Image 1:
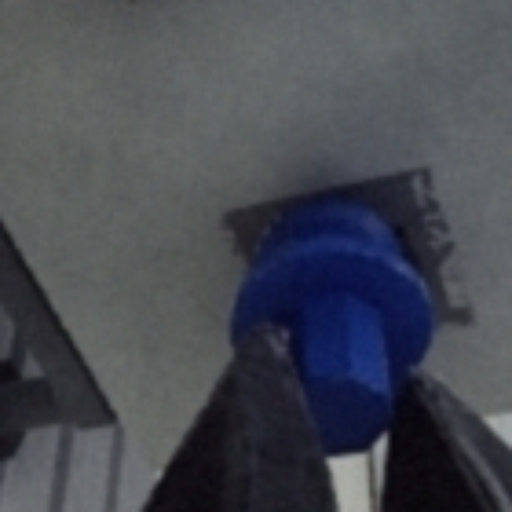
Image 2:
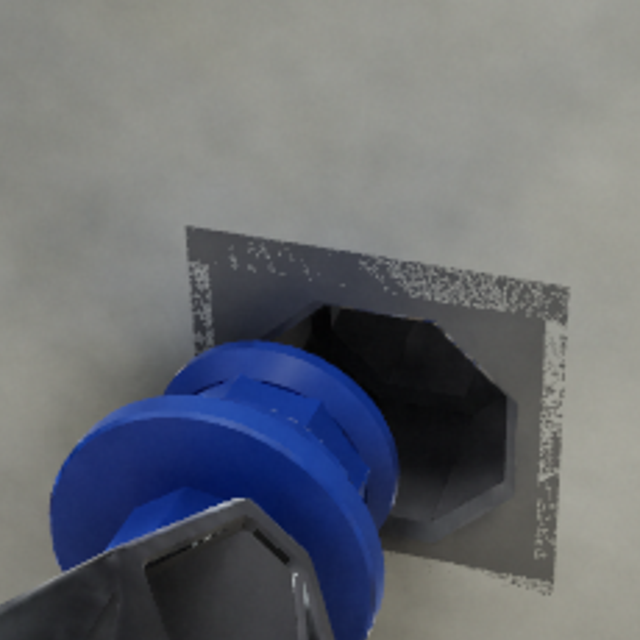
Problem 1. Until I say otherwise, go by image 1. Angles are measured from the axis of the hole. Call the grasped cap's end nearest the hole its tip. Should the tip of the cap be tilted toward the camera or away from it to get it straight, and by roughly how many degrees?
Toward the camera, 4°

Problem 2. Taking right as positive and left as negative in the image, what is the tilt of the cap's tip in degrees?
-5°

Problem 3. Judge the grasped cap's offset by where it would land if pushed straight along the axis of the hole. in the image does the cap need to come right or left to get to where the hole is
right

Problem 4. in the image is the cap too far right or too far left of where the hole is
too far left

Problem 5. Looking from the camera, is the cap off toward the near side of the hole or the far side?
Near side
